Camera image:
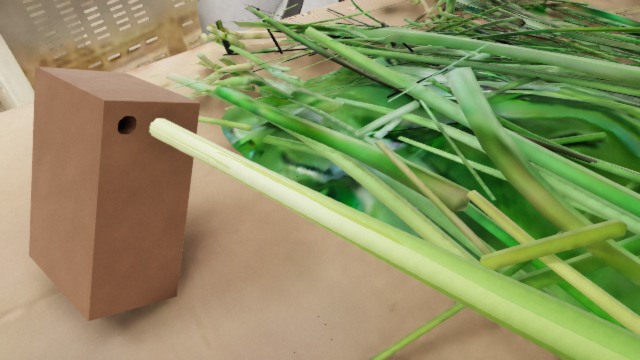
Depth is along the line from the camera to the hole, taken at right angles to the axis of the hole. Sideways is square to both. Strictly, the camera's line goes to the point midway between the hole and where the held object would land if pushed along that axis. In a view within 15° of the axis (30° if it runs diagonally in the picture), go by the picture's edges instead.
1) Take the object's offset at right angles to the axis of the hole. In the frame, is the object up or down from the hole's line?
It's up from the line in the frame.
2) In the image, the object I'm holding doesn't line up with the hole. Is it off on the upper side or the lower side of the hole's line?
upper
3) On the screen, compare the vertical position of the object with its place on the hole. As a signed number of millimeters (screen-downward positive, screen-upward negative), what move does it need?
+3 mm
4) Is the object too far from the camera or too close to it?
Too close to the camera, by 7 mm.
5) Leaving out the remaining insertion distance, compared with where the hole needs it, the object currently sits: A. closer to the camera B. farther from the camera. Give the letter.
A
